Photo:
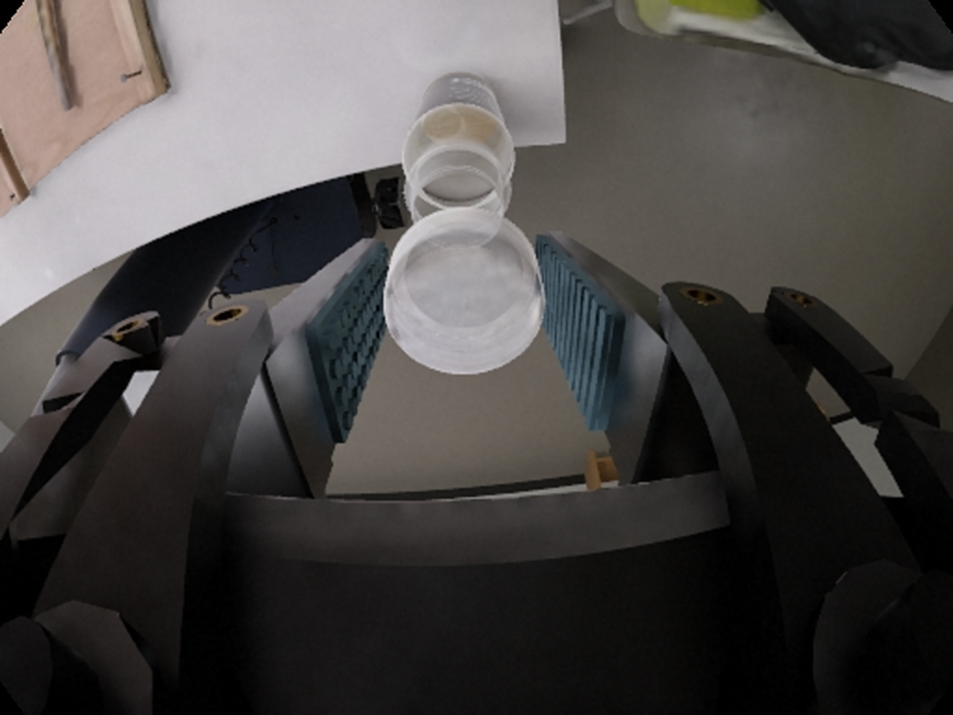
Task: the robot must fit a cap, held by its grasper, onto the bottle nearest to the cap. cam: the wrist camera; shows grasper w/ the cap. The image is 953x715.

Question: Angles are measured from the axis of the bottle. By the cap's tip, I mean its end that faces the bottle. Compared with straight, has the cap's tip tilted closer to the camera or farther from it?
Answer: Farther from the camera.
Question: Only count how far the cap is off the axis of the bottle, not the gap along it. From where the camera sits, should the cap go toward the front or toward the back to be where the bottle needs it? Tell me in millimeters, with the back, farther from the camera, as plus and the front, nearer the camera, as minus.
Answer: -1.6 mm
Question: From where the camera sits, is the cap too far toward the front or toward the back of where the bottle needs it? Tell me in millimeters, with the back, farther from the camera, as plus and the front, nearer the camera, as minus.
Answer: +1.6 mm
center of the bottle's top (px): (457, 211)
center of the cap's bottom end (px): (463, 277)
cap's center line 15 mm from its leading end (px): (463, 302)
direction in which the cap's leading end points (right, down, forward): [-0.03, -0.59, 0.80]
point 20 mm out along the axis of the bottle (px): (457, 240)
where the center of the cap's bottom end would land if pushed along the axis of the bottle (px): (462, 215)
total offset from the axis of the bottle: 2.3 mm
